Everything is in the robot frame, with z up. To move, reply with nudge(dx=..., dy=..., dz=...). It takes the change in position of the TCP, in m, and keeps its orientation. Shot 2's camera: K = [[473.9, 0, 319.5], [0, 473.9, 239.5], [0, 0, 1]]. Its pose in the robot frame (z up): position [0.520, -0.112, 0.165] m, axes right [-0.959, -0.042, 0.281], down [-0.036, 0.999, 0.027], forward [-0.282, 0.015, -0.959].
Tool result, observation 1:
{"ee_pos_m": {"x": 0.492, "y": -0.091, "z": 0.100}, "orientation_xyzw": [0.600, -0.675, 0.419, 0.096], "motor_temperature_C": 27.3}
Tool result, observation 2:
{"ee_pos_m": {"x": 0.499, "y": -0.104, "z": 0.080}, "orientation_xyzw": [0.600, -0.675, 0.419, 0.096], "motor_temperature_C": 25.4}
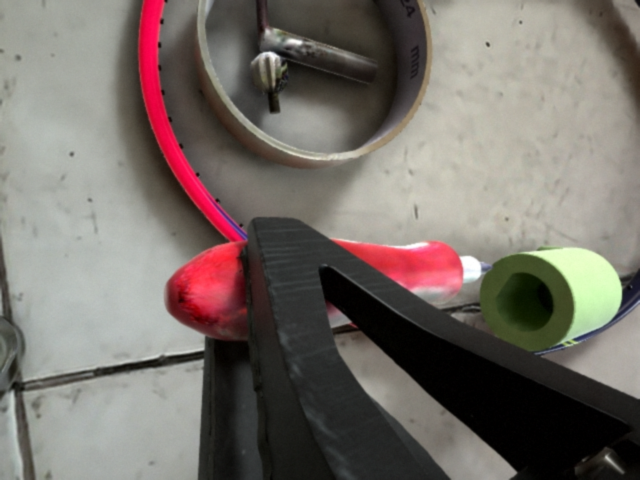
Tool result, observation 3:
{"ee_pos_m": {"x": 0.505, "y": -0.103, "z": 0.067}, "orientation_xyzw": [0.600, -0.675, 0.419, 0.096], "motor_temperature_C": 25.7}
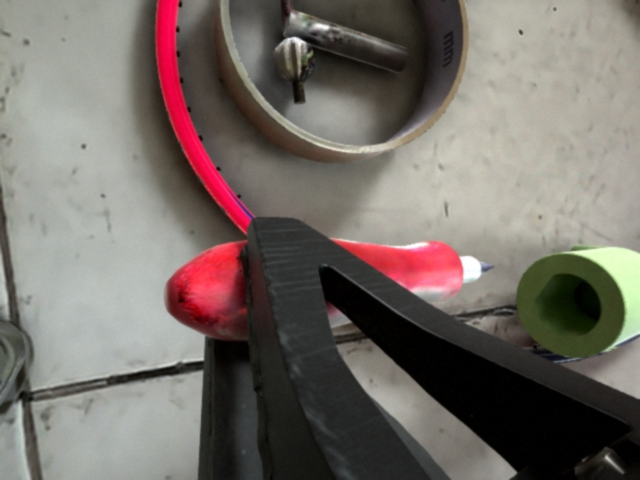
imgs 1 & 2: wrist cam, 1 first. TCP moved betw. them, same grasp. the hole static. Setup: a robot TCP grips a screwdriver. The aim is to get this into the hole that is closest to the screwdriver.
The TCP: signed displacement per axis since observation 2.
{"x": 0.006, "y": 0.001, "z": -0.013}

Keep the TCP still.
nudge(dx=0.000, dy=0.000, dz=0.000)
